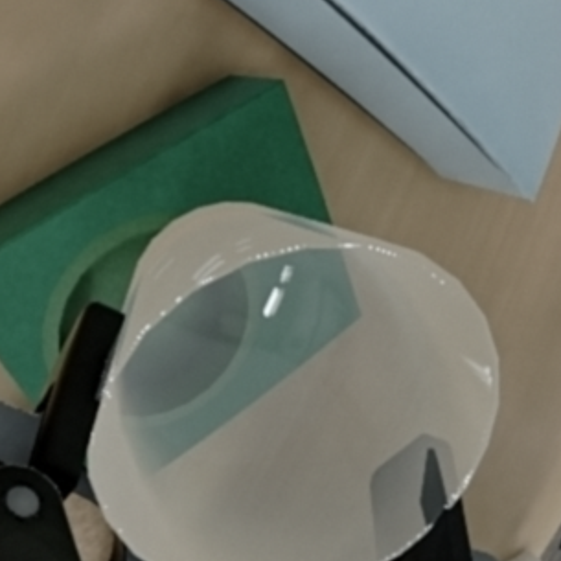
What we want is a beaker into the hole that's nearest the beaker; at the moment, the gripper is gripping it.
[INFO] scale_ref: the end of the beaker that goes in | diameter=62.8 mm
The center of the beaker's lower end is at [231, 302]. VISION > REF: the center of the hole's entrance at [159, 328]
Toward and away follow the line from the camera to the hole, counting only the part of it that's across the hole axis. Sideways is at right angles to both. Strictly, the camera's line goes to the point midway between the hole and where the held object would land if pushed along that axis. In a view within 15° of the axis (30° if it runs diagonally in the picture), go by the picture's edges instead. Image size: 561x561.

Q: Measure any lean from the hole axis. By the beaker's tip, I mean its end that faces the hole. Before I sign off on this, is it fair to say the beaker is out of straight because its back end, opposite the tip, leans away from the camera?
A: No
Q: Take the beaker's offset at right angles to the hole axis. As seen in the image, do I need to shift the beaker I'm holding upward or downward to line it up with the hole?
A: downward
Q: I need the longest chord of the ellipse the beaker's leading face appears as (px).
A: 203 px
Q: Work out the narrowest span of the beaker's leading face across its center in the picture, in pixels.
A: 188 px
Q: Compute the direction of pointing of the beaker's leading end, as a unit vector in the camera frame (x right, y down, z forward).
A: [-0.17, -0.10, 0.98]
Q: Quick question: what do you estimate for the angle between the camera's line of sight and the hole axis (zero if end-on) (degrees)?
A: 35 degrees
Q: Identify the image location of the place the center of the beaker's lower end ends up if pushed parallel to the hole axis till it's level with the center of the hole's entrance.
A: [203, 282]
